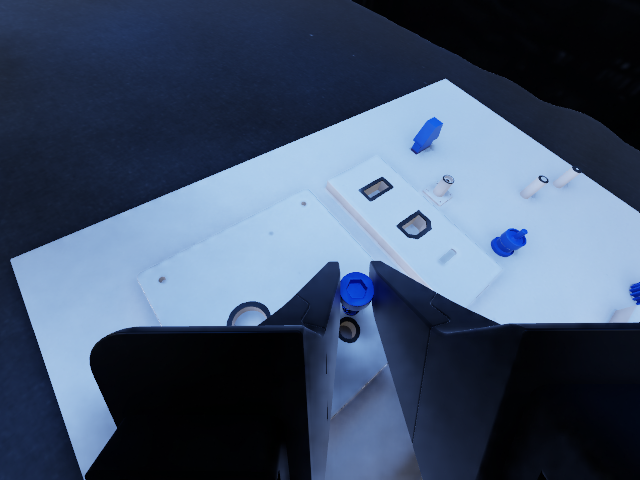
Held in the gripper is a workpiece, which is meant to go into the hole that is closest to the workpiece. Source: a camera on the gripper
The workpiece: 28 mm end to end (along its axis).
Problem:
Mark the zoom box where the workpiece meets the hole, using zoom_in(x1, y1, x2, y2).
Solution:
zoom_in(300, 270, 400, 370)
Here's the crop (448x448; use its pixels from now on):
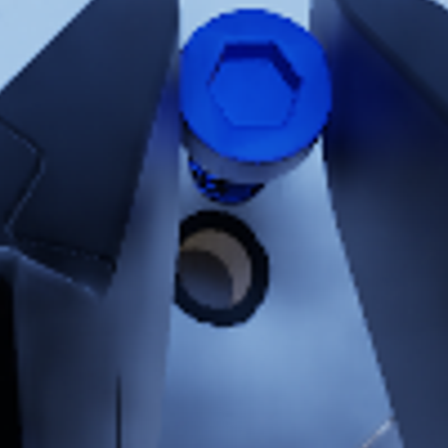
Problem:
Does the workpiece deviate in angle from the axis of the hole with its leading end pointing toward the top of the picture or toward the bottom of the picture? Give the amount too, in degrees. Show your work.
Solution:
Leading end at [229, 163]
20 mm back along its center line: [243, 109]
If it were straight, that would be at [281, 94]
The difference has a component of 15.3 px toward the bottom of the picture
At about 11.16 px/mm, that's 15.3 / 11.16 = 1.4 mm
Its rear end leans asin(1.4 / 20) = 4° that way, so its leading end points toward the top of the picture
Final answer: 4° up
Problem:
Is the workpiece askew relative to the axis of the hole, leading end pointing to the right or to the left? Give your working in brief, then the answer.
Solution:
Leading end at [229, 163]
20 mm back along its center line: [243, 109]
If it were straight, that would be at [281, 94]
The difference has a component of 38.7 px to the left
At about 11.32 px/mm, that's 38.7 / 11.32 = 3.4 mm
Its rear end leans asin(3.4 / 20) = 10° that way, so its leading end points to the right
Final answer: Right
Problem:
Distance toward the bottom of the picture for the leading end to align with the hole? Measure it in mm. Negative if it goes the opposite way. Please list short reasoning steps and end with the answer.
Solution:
Leading end at [229, 163], hole at [215, 267]
Gap along the axis ≈ 21.8 mm
Pushed straight in, it lands at [185, 219]
Its miss has a component of 47.7 px toward the top of the picture
Scale that way ≈ 8.89 px/mm
Offset = 47.7 / 8.89 = 5.4 mm
Final answer: 5.4
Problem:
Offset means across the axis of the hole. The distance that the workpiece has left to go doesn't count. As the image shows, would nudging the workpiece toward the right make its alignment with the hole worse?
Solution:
No
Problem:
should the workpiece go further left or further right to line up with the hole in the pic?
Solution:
further right
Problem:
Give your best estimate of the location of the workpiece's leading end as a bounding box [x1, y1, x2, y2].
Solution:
[188, 122, 270, 204]
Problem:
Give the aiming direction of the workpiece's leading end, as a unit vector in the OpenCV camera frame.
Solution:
[0.04, 0.45, 0.89]
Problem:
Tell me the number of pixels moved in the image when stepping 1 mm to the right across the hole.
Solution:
8.6
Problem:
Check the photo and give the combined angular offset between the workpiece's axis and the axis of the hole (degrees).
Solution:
11
